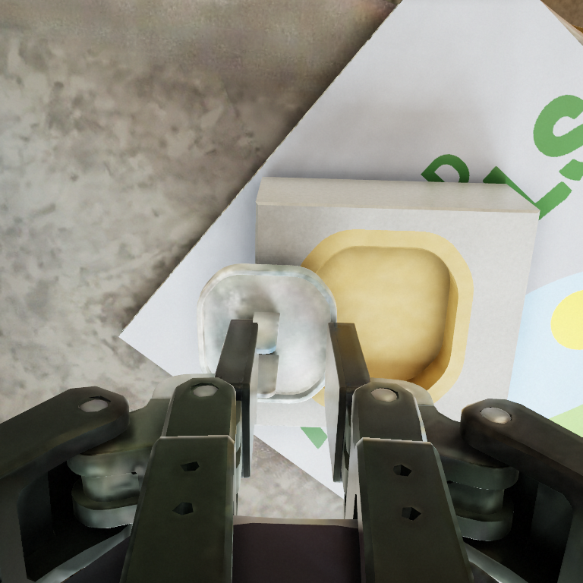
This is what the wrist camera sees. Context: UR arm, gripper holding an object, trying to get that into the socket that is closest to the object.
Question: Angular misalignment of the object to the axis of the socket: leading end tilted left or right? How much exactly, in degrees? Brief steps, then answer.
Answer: Leading end at (267, 332)
10 mm back along its center line: (264, 356)
If it were straight, that would be at (265, 351)
The difference has a component of 1.3 px left
At about 4.21 px/mm, that's 1.3 / 4.21 = 0.3 mm
Its back end leans asin(0.3 / 10) = 2° that way, so its leading end points right
Final answer: right, 2 deg
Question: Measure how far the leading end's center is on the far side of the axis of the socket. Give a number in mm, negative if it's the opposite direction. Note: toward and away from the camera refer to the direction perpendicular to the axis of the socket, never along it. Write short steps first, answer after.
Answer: Leading end at (267, 332), socket at (380, 326)
Gap along the axis ≈ 10.6 mm
Pushed straight in, it lands at (269, 315)
Its miss has a component of 19.1 px toward the camera
Scale that way ≈ 3.42 px/mm
Offset = 19.1 / 3.42 = 5.6 mm
Final answer: -5.6
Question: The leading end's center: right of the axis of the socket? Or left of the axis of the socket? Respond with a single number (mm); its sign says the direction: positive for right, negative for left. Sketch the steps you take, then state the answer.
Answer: Leading end at (267, 332), socket at (380, 326)
Gap along the axis ≈ 10.6 mm
Pushed straight in, it lands at (269, 315)
Its miss has a component of 110.0 px left
Scale that way ≈ 3.77 px/mm
Offset = 110.0 / 3.77 = 29.2 mm
Final answer: -29.2
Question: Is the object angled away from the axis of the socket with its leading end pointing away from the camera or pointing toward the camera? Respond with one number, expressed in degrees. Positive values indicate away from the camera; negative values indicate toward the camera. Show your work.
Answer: Leading end at (267, 332)
10 mm back along its center line: (264, 356)
If it were straight, that would be at (265, 351)
The difference has a component of 5.2 px away from the camera
At about 3.78 px/mm, that's 5.2 / 3.78 = 1.4 mm
Its back end leans asin(1.4 / 10) = 8° that way, so its leading end points toward the camera
Final answer: -8
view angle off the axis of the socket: 26 deg
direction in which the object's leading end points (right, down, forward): [0.03, -0.50, 0.87]
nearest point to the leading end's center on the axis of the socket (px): (384, 344)
